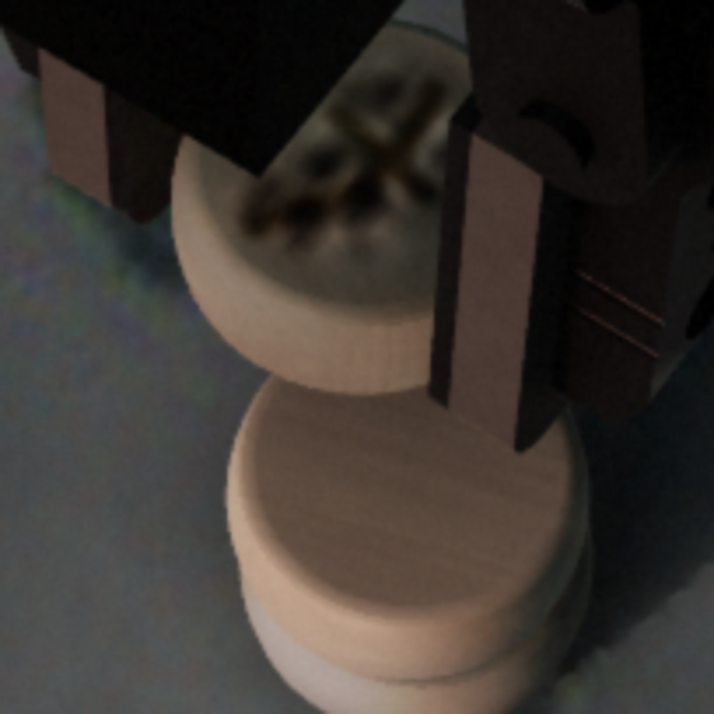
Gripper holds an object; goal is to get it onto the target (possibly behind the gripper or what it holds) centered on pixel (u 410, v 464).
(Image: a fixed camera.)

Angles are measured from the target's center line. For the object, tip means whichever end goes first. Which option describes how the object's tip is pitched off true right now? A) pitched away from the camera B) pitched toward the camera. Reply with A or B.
B

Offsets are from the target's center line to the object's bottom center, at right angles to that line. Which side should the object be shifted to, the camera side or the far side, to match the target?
The camera side, 9.0 mm.

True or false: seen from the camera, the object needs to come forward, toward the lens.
True

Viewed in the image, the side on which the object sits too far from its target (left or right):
Left
